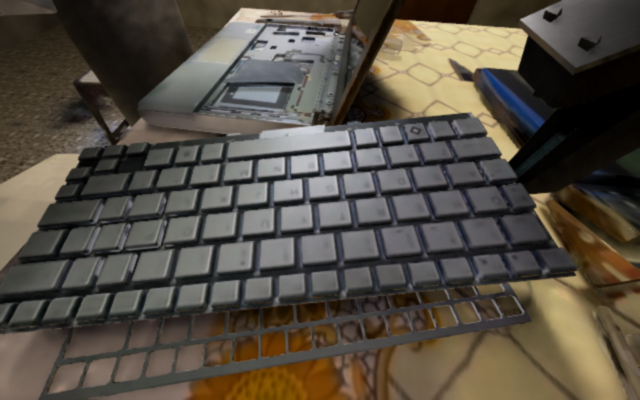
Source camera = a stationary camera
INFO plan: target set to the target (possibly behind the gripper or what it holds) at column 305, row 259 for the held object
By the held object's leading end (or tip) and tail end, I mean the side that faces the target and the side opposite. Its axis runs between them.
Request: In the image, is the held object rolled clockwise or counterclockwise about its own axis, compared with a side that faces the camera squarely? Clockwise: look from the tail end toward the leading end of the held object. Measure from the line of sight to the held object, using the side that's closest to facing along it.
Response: clockwise
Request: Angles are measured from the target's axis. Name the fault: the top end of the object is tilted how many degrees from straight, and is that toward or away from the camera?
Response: 6 degrees toward the camera
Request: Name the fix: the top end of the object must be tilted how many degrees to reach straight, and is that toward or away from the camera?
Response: 6 degrees away from the camera
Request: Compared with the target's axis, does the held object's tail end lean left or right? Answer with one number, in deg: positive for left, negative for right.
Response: 6
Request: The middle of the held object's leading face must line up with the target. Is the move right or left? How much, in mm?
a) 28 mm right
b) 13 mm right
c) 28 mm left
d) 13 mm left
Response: b
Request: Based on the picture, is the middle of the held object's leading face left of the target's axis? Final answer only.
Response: yes
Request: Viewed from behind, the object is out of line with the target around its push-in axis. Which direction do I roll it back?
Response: Counterclockwise
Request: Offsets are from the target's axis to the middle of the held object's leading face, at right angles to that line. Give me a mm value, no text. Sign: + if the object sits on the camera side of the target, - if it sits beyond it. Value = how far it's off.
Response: -17
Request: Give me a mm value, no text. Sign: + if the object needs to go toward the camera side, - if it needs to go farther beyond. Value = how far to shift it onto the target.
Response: 17
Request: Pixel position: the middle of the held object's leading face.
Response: (279, 198)
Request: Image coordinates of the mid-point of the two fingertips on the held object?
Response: (526, 183)
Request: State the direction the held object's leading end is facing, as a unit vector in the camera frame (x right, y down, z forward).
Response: [0.05, 0.52, 0.85]
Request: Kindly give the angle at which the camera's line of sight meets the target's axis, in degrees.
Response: 23°
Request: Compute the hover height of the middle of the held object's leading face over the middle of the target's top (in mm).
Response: 46 mm
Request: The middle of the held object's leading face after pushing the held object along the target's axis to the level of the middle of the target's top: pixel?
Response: (285, 238)
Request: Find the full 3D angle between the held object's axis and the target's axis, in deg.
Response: 9°
